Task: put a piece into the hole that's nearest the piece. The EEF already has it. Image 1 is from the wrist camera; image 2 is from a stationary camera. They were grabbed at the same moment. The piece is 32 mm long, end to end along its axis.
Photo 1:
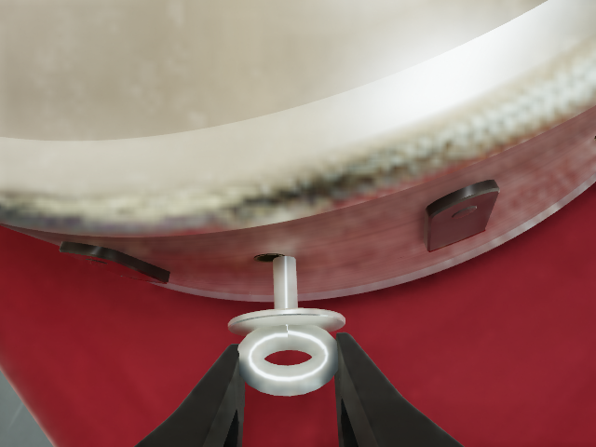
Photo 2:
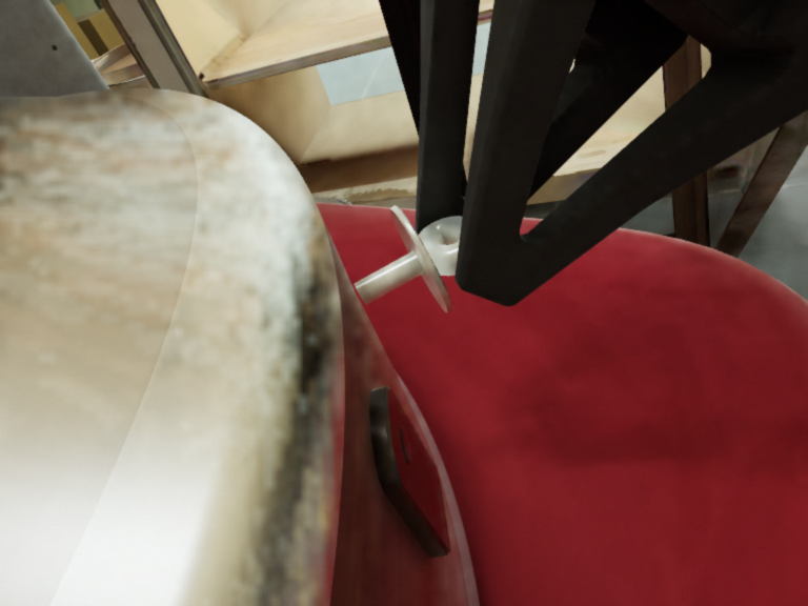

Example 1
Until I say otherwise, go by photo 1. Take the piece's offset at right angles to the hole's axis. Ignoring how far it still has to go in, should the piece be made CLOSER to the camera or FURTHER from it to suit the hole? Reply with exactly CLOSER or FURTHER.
FURTHER
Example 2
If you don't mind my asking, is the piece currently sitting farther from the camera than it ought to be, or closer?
closer
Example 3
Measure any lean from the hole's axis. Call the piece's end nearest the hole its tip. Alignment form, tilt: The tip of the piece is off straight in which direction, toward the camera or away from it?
The tip is off straight by 5° away from the camera.
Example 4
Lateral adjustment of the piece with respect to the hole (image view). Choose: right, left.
Left
